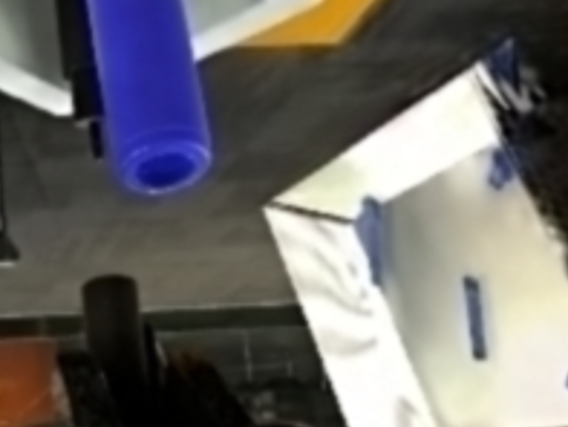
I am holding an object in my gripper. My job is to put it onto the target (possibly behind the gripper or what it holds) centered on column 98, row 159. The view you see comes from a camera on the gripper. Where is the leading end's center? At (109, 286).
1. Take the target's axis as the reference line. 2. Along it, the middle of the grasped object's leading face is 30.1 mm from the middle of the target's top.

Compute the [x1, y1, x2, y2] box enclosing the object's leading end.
[81, 274, 137, 297]
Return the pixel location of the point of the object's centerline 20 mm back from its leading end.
(117, 371)
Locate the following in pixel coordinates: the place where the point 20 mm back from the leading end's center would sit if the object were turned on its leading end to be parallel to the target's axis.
(117, 375)
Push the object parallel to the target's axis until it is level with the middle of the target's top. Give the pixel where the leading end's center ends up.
(97, 159)
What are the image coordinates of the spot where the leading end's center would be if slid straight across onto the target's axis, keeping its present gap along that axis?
(109, 285)
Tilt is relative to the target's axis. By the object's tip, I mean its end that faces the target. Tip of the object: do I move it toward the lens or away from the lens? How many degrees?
Toward the lens, 10°
